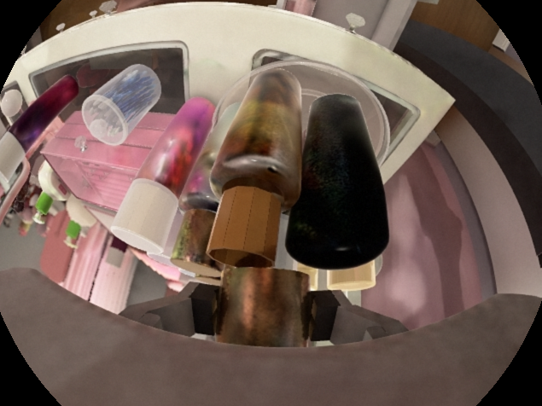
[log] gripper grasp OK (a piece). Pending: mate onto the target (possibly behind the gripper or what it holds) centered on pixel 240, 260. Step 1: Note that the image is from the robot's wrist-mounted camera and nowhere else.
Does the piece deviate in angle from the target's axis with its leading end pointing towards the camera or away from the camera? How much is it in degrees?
2° towards
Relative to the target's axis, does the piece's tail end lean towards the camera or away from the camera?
Away
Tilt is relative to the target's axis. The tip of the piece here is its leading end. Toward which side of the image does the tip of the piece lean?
Left
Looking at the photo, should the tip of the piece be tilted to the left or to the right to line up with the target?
To the right.
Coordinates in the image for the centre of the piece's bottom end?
x=266, y=276
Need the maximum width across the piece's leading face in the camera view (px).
89
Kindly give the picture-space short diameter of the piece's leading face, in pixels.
16
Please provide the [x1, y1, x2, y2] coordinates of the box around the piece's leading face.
[221, 266, 310, 283]
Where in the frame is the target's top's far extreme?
x=241, y=268
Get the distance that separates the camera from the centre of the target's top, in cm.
9.8 cm
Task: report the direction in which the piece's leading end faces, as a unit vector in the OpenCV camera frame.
[0.05, -0.86, 0.52]
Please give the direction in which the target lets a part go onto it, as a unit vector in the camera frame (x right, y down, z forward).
[0.11, -0.83, 0.54]
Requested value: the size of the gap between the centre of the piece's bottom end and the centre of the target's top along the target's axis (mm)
7
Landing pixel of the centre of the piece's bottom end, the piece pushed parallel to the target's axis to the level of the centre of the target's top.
x=267, y=262
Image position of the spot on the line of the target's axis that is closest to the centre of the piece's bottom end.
x=238, y=274
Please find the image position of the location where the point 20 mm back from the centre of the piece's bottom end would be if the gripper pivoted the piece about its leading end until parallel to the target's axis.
x=260, y=319
